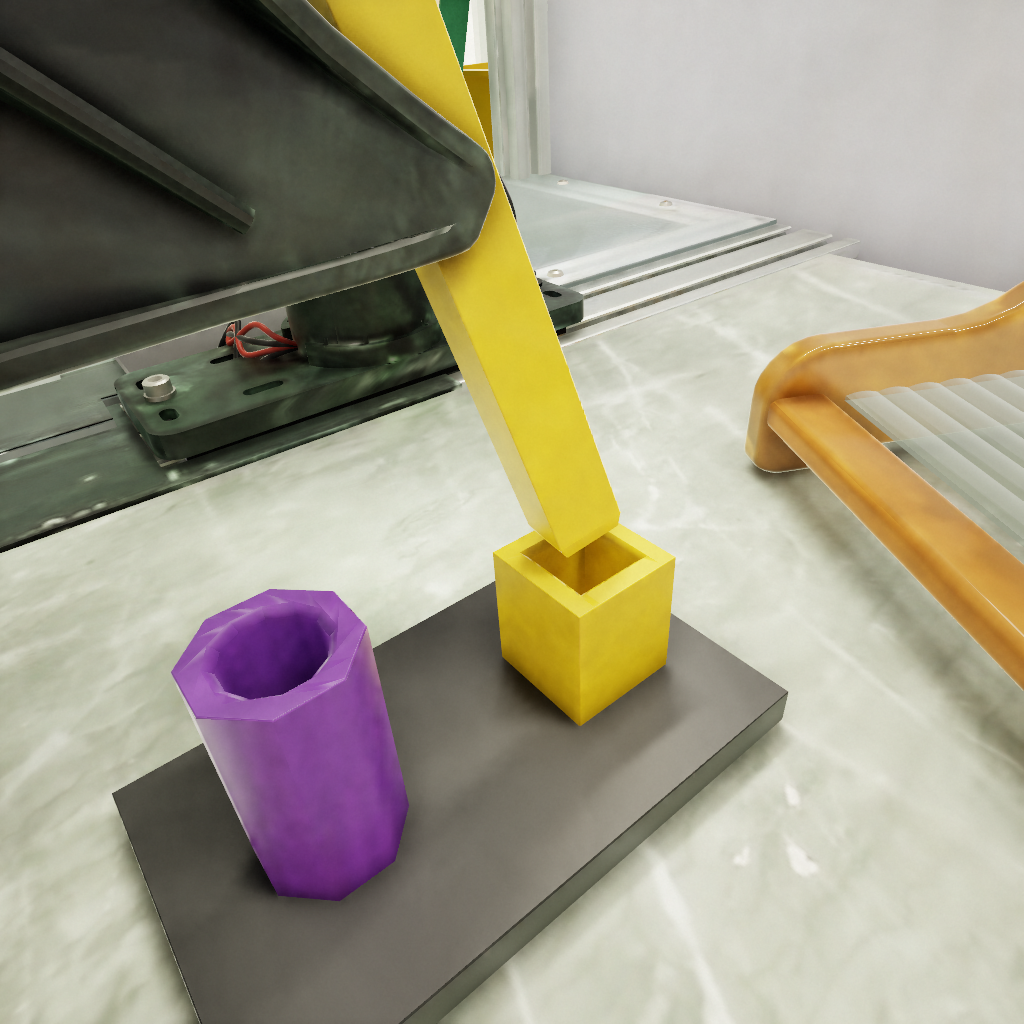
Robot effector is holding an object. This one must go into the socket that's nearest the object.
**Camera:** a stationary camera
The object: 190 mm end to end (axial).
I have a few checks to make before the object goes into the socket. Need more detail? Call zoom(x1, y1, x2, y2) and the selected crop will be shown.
zoom(450, 310, 840, 700)
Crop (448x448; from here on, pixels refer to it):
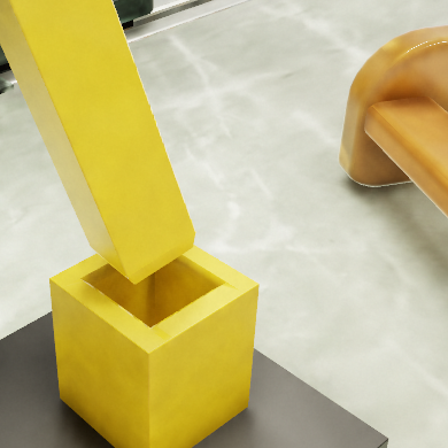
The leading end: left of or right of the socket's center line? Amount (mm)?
Left, 0.9 mm
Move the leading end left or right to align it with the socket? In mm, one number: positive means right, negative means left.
+0.9
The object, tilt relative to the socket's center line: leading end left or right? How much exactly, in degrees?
Right, 18°
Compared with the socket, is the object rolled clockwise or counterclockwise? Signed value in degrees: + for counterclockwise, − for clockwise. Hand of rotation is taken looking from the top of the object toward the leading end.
-11
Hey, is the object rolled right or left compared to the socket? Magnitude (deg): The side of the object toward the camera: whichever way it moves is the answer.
Left, 11°
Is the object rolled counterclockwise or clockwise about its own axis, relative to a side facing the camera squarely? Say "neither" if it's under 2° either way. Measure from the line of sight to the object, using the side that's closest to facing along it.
Counterclockwise
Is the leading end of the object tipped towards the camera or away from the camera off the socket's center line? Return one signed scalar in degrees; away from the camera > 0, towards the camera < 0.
-1
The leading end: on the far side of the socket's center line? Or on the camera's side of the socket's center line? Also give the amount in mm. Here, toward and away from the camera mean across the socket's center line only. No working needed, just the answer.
Far side, 1.8 mm
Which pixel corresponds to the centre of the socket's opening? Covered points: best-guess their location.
(152, 280)
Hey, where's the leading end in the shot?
(147, 253)
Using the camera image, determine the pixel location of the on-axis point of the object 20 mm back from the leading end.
(108, 156)
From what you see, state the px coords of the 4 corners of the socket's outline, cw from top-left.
(84, 278), (154, 240), (222, 282), (150, 326)
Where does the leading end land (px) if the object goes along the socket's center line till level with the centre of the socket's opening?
(147, 273)
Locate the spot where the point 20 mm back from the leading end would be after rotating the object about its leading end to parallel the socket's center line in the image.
(146, 152)
